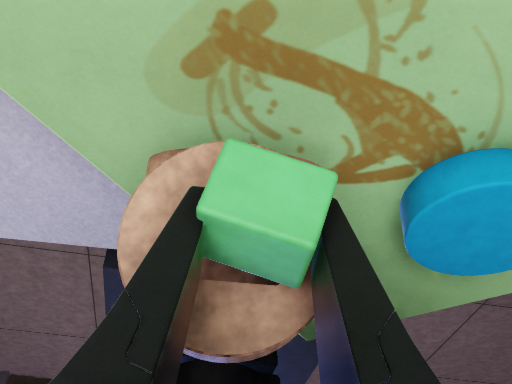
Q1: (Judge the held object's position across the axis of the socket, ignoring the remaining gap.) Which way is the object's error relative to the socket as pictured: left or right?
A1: Right
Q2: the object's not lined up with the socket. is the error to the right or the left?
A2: to the right
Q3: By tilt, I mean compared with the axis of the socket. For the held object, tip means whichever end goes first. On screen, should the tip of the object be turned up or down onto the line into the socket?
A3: up
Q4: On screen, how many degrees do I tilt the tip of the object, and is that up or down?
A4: 8.4°, up
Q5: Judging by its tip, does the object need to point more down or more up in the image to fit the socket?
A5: up
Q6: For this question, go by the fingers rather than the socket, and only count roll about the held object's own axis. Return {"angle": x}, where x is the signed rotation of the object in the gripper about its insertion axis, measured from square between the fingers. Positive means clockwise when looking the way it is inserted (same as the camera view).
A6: {"angle": 15.4}
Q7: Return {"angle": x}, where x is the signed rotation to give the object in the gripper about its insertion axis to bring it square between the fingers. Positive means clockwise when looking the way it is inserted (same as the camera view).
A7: {"angle": -15.4}
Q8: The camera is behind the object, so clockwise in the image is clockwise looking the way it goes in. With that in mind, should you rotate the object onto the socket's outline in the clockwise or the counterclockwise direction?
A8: Rotate it in the counterclockwise direction.
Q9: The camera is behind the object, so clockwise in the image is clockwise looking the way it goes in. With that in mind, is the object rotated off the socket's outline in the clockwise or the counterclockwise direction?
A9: It's rotated off in the clockwise direction.
